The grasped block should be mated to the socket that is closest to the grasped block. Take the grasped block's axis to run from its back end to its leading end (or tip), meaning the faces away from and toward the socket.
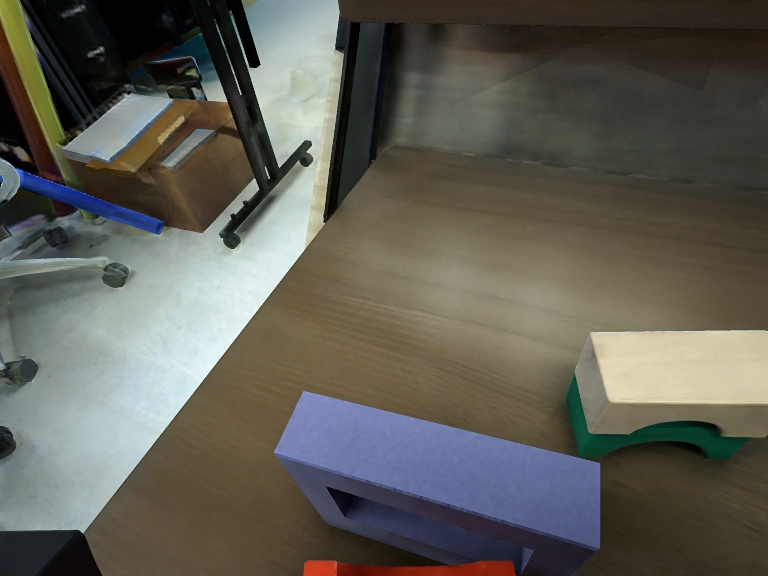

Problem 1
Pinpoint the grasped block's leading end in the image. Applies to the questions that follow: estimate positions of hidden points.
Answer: (407, 564)
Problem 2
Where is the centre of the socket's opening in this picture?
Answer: (425, 531)
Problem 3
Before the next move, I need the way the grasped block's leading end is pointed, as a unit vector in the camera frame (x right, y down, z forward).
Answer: [0.01, -0.80, 0.60]
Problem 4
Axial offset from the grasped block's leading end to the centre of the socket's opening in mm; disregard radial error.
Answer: 11 mm
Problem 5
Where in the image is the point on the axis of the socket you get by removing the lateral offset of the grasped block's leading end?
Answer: (416, 569)
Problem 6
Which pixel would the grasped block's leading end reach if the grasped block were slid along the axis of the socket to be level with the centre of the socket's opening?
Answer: (416, 526)
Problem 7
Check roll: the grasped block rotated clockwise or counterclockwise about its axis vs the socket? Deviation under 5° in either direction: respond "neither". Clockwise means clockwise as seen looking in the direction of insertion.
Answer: Clockwise
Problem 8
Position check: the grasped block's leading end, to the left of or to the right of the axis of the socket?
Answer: Left
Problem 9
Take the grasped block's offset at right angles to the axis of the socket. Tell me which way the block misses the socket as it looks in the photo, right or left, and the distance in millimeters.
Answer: Left, 3 millimeters
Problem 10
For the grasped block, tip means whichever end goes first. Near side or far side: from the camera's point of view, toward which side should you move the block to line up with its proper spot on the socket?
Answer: Far side
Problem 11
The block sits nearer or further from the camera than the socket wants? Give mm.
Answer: Nearer, 2 mm.
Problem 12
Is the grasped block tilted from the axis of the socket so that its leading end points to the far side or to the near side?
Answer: Near side
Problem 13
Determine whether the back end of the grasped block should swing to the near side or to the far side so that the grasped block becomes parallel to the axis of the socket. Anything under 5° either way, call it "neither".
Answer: neither
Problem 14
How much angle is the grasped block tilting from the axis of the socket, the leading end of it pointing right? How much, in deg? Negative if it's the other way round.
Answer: -17.3
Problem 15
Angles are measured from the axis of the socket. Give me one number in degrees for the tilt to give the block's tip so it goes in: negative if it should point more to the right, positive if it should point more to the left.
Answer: -17.3°
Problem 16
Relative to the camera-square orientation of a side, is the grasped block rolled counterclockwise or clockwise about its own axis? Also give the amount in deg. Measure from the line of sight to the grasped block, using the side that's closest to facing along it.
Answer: 1.2° clockwise
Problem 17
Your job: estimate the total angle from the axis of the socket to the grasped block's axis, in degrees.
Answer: 17.7
